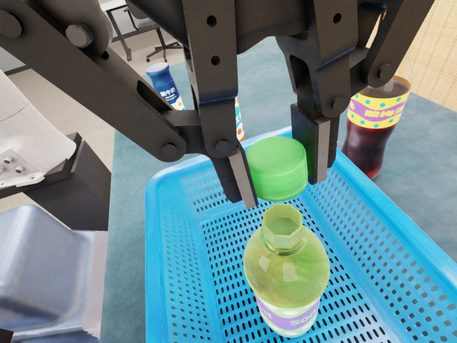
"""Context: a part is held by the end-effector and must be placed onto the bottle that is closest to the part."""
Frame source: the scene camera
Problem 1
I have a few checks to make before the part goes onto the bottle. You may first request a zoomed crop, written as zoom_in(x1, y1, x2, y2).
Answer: zoom_in(210, 140, 340, 270)
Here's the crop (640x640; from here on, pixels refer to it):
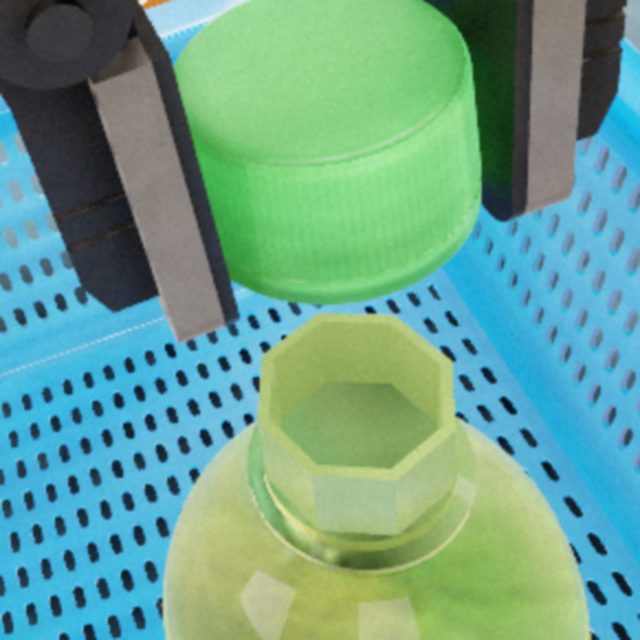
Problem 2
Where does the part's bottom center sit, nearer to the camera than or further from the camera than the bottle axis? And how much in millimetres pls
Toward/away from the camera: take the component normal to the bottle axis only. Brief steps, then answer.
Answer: Bottom at x=330, y=195, bottle at x=354, y=391
Gap along the axis ≈ 32.1 mm
Pushed straight on, it lands at x=341, y=361
Its miss has a component of 30.0 px further from the camera
Scale that way ≈ 6.83 px/mm
Offset = 30.0 / 6.83 = 4.4 mm
Answer: 4.4 mm further
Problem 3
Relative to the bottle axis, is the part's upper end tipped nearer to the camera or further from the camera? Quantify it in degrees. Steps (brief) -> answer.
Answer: If it were straight, the part would be seen about 41° from end-on
It's seen about 45° from end-on
Its upper end leans 45 - 41 = 4° further from the camera, so its bottom points nearer to the camera
Answer: 4° further
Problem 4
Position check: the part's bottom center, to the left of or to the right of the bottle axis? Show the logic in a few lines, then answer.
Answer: Bottom at x=330, y=195, bottle at x=354, y=391
Gap along the axis ≈ 32.1 mm
Pushed straight on, it lands at x=341, y=361
Its miss has a component of 11.1 px to the left
Scale that way ≈ 8.15 px/mm
Offset = 11.1 / 8.15 = 1.4 mm
Answer: Left
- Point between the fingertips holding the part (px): x=328, y=175
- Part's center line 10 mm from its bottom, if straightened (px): x=325, y=130
